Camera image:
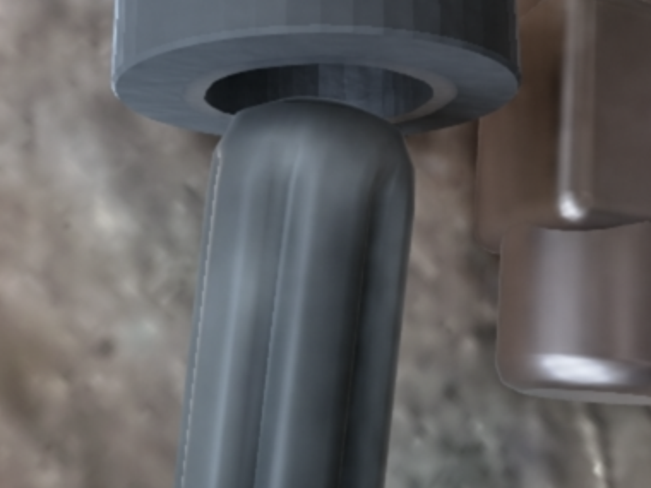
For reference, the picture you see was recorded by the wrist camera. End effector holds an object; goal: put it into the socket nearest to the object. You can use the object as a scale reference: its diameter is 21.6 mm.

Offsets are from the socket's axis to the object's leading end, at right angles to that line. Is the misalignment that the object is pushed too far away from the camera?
No
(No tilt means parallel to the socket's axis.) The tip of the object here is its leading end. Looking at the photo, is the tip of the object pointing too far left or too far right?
It's pointing too far right.
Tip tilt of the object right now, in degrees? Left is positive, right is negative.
-6°
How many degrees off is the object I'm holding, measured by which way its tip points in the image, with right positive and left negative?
6°
